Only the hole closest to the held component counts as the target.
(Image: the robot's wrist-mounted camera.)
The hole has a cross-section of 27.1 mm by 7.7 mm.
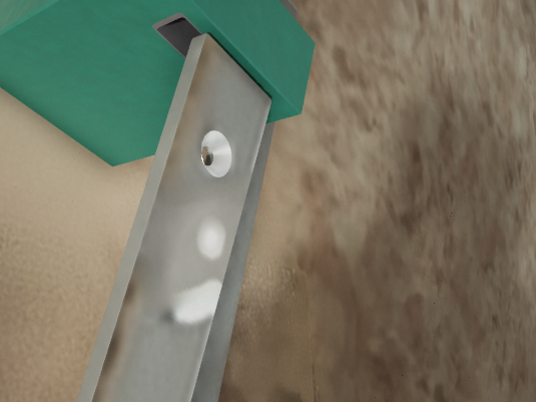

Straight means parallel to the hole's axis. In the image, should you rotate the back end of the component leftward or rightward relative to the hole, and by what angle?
Rightward, 3°
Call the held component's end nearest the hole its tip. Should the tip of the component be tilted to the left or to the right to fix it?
The tip should be tilted to the left.
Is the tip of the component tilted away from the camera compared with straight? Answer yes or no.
no
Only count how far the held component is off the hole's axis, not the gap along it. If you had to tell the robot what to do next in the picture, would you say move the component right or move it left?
I'd say move it left.
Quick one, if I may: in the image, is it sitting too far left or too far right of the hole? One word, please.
right
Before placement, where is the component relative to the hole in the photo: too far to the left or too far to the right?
It's too far to the right.
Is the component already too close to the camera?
Yes
